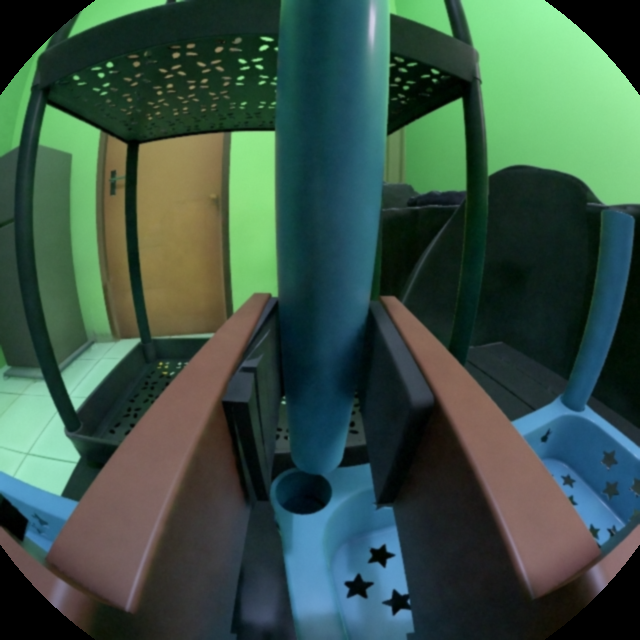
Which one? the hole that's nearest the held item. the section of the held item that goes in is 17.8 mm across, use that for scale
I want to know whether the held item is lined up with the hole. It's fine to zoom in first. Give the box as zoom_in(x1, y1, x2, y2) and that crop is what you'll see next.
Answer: zoom_in(140, 270, 440, 570)
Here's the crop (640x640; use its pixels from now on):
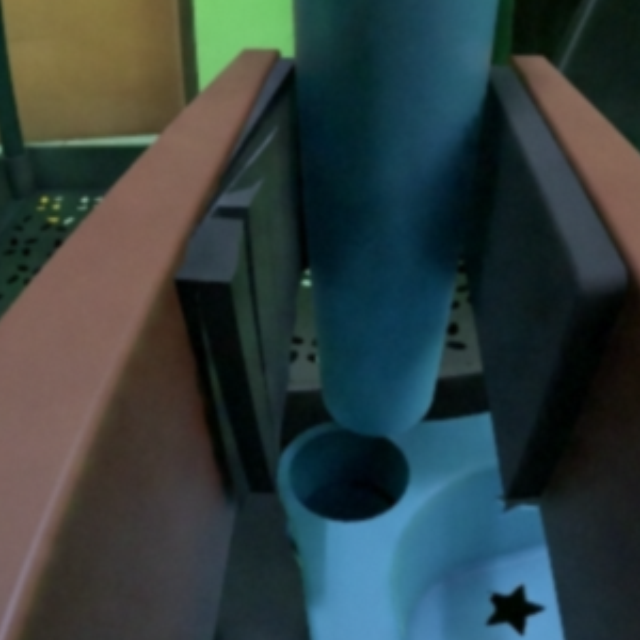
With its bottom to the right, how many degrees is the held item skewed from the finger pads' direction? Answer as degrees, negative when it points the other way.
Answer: 0
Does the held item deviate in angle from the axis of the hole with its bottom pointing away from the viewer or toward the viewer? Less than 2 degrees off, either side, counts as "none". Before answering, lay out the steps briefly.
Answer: If it were straight, the held item would be seen about 42° from end-on
It's seen about 34° from end-on
Its tail end leans 42 - 34 = 8° toward the viewer, so its bottom points away from the viewer
Answer: Away
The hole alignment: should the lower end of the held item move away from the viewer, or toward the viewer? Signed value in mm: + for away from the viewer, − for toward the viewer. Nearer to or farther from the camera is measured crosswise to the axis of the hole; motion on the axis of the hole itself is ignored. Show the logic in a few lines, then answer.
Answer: Bottom at (377, 393), hole at (348, 471)
Gap along the axis ≈ 10.6 mm
Pushed straight in, it lands at (376, 433)
Its miss has a component of 38.5 px away from the viewer
Scale that way ≈ 4.6 px/mm
Offset = 38.5 / 4.6 = 8.4 mm
Answer: -8.4
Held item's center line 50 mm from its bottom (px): (389, 120)
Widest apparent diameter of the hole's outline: 121 px
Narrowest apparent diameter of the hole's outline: 93 px
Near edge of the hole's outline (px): (347, 521)
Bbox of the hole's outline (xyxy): [288, 427, 408, 520]
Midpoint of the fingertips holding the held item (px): (390, 164)
